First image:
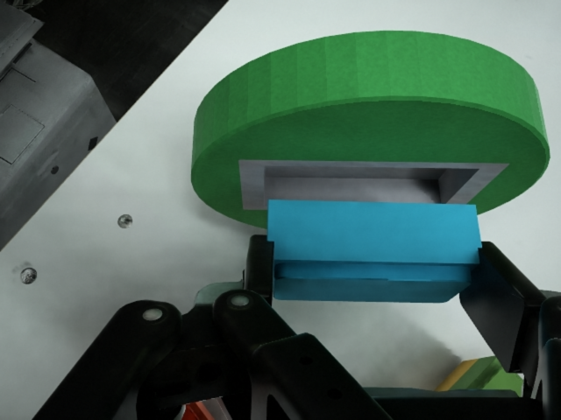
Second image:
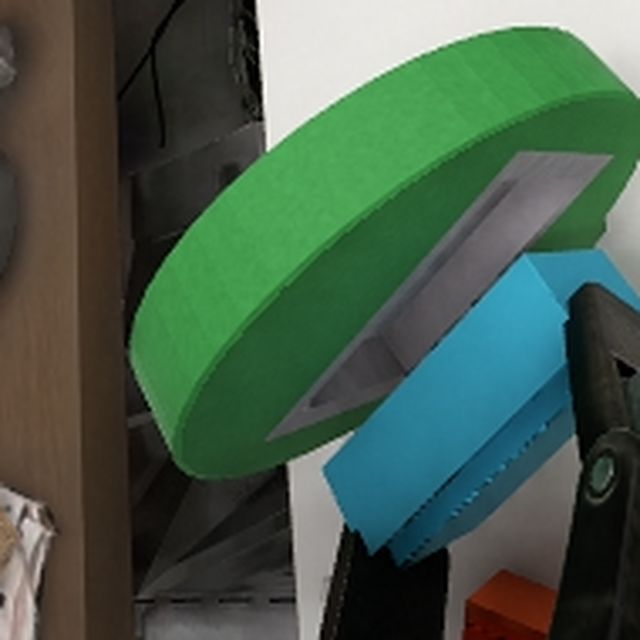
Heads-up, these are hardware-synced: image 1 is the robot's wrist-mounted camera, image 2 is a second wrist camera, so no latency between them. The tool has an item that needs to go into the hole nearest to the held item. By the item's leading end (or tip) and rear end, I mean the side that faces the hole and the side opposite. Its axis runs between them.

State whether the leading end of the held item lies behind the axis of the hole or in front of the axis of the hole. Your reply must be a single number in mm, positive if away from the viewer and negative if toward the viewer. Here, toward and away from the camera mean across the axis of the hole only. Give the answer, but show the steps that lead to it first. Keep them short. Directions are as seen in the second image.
The second image: leading end at (466, 354), hole at (449, 290)
The first image: leading end at (363, 221), hole at (362, 189)
Let g be the gap along the axis, d the offset away from the second image's camera, and s the offset to the right in the second image
s ≈ -4.8 mm
In the second image it looks 12.4 mm out along the axis: 0.96 g + 0.29 d = 12.4
In the first image it looks -0.3 mm across the axis (right is positive): -0.69 d + 0.72 s = -0.3
Solving: g = 14.3 mm, d = -4.6 mm
Answer: -4.6
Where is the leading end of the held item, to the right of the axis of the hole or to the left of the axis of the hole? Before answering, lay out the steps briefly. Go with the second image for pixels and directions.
Leading end at (466, 354), hole at (449, 290)
Gap along the axis ≈ 14.3 mm
Pushed straight in, it lands at (428, 299)
Its miss has a component of 22.8 px to the left
Scale that way ≈ 4.78 px/mm
Offset = 22.8 / 4.78 = 4.8 mm
Answer: left
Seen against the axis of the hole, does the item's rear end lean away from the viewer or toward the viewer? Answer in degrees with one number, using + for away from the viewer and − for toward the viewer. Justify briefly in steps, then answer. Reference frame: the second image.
If it were straight, the item would be seen about 77° from end-on
It's seen about 74° from end-on
Its rear end leans 77 - 74 = 3° toward the viewer, so its leading end points away from the viewer
Answer: -3
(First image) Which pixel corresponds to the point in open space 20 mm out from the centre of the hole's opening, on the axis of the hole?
(365, 243)
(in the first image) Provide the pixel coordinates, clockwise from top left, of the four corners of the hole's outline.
(264, 165), (479, 168), (441, 207), (263, 206)
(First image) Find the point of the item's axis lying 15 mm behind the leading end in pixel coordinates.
(365, 264)
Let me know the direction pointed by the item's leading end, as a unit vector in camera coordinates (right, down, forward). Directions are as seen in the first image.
[0.01, -0.91, 0.41]
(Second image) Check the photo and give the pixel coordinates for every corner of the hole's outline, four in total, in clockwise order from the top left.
(504, 180), (585, 179), (407, 373), (299, 413)
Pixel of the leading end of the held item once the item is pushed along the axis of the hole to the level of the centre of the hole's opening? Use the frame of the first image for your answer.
(360, 182)
